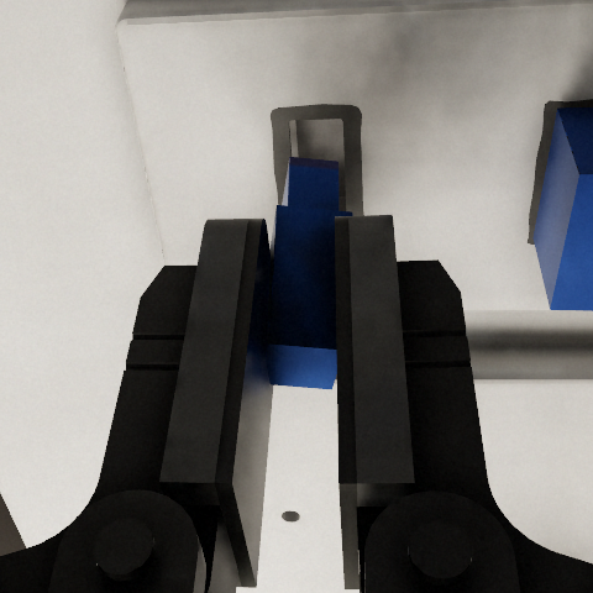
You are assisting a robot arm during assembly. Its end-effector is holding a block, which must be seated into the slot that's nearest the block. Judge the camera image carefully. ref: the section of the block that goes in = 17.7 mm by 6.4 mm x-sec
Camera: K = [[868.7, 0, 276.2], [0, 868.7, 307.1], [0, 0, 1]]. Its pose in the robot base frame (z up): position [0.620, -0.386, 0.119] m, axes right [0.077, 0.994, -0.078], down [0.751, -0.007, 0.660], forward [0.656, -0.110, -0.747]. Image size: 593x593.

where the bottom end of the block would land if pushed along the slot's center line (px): (307, 182)

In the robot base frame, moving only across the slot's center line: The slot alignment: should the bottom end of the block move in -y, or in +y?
+y
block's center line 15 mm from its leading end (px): (303, 293)

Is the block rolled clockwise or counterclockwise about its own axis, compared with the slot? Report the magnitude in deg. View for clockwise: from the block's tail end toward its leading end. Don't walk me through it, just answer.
11 degrees clockwise

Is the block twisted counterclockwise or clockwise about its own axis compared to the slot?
clockwise

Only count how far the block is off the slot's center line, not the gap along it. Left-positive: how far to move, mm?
-1.6 mm

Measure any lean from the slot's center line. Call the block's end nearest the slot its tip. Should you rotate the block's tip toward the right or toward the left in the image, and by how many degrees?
Toward the right, 3°

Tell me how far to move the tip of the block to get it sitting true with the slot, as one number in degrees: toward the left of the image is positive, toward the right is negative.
-3°

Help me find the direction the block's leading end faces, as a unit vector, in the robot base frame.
[-0.24, -0.02, -0.97]

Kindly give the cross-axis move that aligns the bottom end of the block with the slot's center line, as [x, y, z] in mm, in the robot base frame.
[-0.2, 1.6, 0.0]

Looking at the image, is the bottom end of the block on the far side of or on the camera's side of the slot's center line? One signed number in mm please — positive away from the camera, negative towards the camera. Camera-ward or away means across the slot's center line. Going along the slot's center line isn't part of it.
+0.4

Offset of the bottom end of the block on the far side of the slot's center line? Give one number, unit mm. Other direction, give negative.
+0.4

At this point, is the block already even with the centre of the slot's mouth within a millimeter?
no

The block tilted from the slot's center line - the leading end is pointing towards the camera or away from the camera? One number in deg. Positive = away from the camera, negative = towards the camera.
-14

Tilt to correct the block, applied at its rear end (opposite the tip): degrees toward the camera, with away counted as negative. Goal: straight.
14°
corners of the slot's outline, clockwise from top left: (289, 119), (342, 118), (346, 235), (297, 236)
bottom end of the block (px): (305, 204)

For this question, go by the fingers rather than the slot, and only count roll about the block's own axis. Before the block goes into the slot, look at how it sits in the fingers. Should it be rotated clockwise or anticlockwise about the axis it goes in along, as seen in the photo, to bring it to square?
It should be rotated anticlockwise.

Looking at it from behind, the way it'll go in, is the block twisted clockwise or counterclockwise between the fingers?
clockwise

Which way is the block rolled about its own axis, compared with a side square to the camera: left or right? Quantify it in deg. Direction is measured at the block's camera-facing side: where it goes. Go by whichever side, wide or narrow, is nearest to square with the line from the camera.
6 degrees right

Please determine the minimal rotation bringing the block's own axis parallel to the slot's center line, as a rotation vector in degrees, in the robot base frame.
[1, -14, 0]
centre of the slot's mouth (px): (319, 180)
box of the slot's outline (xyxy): [289, 118, 346, 236]
